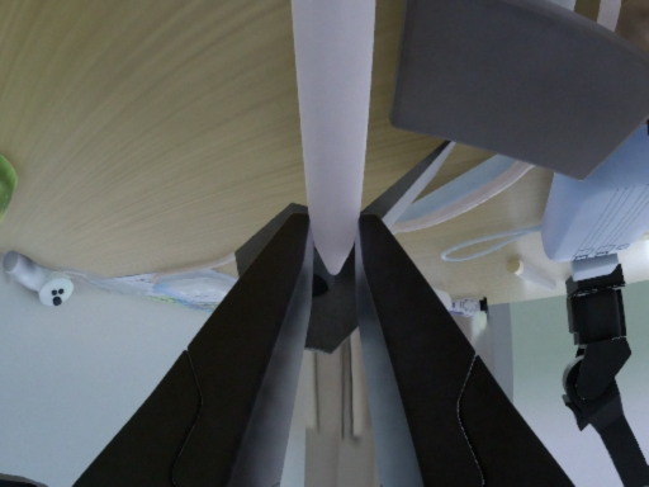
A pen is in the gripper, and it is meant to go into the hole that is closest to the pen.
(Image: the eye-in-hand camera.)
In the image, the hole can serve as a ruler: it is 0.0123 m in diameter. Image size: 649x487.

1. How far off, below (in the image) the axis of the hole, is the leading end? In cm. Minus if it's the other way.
0.0

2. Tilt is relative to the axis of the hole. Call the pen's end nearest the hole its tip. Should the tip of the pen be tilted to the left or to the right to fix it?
The tip should be tilted to the left.

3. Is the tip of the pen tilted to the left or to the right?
The tip is tilted to the right.

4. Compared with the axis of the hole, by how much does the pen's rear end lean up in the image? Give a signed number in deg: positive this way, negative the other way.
16

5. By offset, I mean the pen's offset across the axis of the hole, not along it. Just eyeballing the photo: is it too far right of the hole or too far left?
It's too far right.

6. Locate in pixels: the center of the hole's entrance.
(310, 273)

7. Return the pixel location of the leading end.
(333, 269)

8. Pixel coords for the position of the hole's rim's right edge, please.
(335, 273)

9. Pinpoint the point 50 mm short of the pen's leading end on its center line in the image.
(334, 74)

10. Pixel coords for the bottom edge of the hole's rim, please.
(310, 297)

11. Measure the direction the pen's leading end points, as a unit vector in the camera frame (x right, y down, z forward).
[0.02, 0.58, 0.81]

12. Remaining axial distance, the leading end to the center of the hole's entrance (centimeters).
Can't tell exactly from nearly end-on: about 0 to 1 cm. A look from the side would settle it.

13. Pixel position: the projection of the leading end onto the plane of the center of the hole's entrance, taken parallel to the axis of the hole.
(333, 271)

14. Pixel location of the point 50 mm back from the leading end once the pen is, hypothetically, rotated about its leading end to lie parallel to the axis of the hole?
(369, 145)
